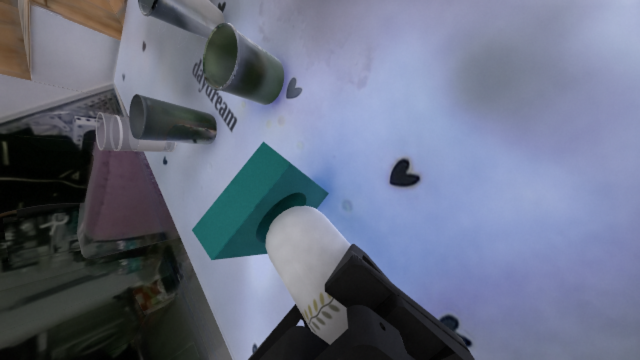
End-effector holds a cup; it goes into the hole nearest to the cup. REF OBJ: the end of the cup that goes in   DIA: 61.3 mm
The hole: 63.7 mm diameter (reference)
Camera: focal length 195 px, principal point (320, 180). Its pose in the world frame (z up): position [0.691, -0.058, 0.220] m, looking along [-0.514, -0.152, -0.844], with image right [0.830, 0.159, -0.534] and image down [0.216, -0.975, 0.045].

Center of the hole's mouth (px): (283, 217)
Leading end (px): (286, 220)
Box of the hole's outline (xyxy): [255, 192, 306, 242]
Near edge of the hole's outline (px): (272, 206)
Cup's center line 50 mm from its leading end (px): (318, 264)
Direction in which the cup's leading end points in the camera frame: [-0.61, -0.64, 0.47]
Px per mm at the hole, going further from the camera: 0.4
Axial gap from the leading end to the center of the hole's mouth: 0.84 cm
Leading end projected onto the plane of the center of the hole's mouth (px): (281, 215)

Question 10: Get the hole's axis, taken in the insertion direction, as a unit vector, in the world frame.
[-0.93, 0.37, 0.00]

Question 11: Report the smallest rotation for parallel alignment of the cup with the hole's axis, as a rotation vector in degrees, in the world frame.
[2, 5, 5]

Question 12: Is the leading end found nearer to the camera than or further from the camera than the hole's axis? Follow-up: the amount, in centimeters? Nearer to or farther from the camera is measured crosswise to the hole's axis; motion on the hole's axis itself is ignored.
Hard to tell from this view: probably between 1.50 cm nearer and 0.40 cm nearer. A closer look or another angle would help.

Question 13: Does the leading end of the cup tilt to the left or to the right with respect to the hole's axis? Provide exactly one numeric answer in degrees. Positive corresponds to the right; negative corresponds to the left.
8
